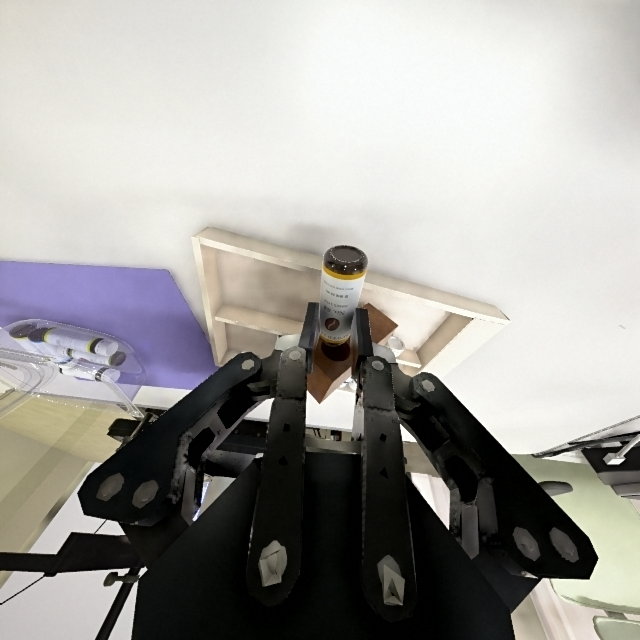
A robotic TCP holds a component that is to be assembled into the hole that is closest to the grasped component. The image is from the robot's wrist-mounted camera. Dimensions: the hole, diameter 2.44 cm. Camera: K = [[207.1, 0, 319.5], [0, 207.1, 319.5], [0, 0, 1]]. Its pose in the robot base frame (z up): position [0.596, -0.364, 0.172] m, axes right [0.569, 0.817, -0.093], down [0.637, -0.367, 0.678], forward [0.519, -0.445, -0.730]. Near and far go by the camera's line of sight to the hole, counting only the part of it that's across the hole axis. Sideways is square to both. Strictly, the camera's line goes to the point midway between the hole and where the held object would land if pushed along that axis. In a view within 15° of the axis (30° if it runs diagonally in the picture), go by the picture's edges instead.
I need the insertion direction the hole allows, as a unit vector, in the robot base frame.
[0.65, -0.76, 0.00]
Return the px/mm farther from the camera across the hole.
1.0
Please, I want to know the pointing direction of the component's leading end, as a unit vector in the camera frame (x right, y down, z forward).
[-0.06, 0.68, 0.73]
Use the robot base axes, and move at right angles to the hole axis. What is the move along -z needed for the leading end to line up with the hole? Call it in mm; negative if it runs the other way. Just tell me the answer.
-1
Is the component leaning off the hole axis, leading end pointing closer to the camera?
no
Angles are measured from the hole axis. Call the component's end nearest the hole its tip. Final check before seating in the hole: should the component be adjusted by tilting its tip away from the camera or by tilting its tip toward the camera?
It should be adjusted by tilting its tip 6.9° toward the camera.
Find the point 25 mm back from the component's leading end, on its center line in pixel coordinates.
(336, 314)
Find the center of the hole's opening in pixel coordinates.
(335, 348)
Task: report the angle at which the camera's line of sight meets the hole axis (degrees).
42.2
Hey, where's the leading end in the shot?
(332, 338)
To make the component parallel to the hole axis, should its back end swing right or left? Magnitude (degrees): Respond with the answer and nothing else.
9.5° right
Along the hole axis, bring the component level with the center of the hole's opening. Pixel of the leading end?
(329, 345)
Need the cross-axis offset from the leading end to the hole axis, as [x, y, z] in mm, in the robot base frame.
[4.0, 3.4, 1.2]
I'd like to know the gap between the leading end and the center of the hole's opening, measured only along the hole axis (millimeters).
9
